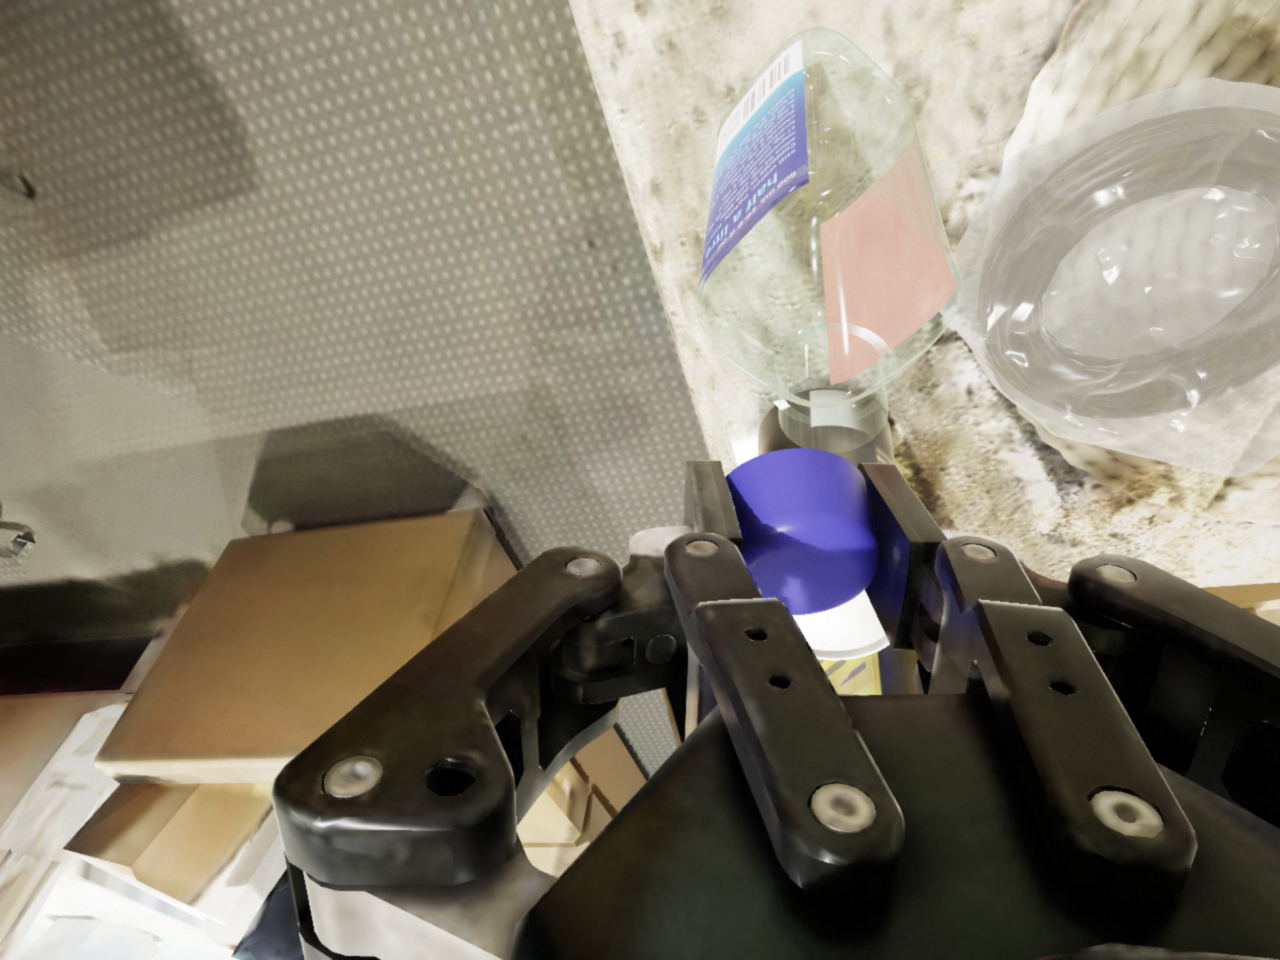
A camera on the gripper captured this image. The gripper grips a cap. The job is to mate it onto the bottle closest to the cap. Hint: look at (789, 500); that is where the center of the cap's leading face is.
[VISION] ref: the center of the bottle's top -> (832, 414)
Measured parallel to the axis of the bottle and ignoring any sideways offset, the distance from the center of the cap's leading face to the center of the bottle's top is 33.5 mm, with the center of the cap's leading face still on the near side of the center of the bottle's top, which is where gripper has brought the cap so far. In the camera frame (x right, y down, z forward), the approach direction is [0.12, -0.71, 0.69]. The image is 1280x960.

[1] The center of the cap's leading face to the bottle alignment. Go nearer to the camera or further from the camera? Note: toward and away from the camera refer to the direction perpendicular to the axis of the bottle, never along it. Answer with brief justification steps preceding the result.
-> Leading end at (789, 500), bottle at (832, 414)
Gap along the axis ≈ 33.5 mm
Pushed straight on, it lands at (788, 396)
Its miss has a component of 21.1 px nearer to the camera
Scale that way ≈ 3.25 px/mm
Offset = 21.1 / 3.25 = 6.5 mm
Final answer: Further
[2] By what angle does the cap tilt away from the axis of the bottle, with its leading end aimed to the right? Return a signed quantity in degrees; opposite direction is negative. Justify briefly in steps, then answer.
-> Leading end at (789, 500)
20 mm back along its center line: (801, 580)
If it were straight, that would be at (790, 577)
The difference has a component of 11.6 px to the right
At about 5.38 px/mm, that's 11.6 / 5.38 = 2.2 mm
Its tail end leans asin(2.2 / 20) = 6° that way, so its leading end points to the left
Final answer: -6
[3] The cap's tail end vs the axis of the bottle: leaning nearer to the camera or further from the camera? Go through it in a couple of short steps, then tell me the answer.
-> Leading end at (789, 500)
20 mm back along its center line: (801, 580)
If it were straight, that would be at (790, 577)
The difference has a component of 3.5 px further from the camera
At about 3.28 px/mm, that's 3.5 / 3.28 = 1.1 mm
Its tail end leans asin(1.1 / 20) = 3° that way, so its leading end points nearer to the camera
Final answer: Further
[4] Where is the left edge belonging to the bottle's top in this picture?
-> (778, 417)
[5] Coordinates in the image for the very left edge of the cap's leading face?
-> (713, 508)
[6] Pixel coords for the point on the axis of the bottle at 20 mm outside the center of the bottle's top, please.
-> (836, 474)
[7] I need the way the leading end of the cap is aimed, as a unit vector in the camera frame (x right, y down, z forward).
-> [0.00, -0.74, 0.67]
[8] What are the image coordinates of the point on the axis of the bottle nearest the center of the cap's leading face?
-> (839, 519)
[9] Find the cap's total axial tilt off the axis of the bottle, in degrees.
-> 7°
